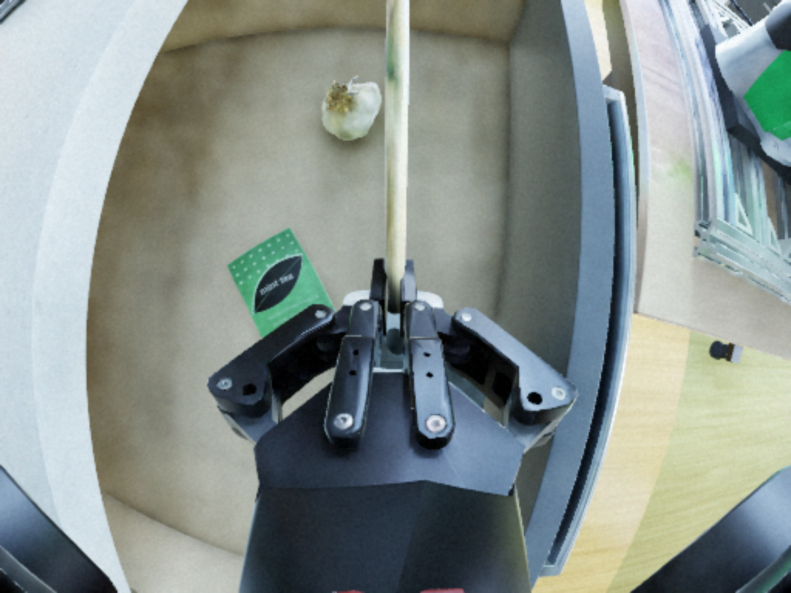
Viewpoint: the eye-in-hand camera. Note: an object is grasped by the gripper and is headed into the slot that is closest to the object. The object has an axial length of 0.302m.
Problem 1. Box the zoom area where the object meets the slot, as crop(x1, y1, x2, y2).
crop(270, 130, 550, 410)
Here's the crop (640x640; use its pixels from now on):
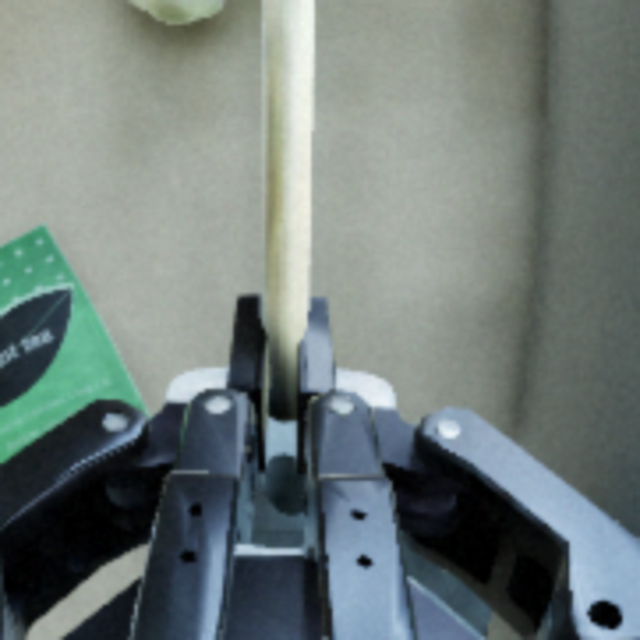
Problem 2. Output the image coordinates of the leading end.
(283, 410)
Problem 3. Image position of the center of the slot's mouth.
(287, 482)
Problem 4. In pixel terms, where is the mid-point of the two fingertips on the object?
(282, 331)
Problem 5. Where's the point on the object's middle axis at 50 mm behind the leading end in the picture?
(286, 184)
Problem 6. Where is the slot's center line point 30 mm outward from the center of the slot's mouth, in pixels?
(297, 369)
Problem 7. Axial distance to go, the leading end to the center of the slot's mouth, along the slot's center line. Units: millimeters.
20 mm
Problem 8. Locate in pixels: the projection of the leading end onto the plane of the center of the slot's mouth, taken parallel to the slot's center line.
(277, 482)
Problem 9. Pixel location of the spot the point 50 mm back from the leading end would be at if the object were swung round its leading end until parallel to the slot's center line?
(302, 190)
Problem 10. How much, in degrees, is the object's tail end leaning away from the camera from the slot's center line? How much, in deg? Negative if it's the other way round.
8
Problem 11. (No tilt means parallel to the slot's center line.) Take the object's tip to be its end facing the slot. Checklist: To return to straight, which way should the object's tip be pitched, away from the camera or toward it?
The tip should be pitched 8° away from the camera.
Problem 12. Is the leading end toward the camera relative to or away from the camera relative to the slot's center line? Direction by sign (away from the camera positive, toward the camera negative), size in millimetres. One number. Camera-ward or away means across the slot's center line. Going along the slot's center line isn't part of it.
0
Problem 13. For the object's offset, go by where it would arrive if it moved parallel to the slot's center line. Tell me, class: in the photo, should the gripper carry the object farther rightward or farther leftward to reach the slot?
It should carry it farther rightward.
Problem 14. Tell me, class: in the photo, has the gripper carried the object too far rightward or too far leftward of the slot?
It has carried it too far leftward.
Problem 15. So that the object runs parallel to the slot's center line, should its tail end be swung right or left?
Right
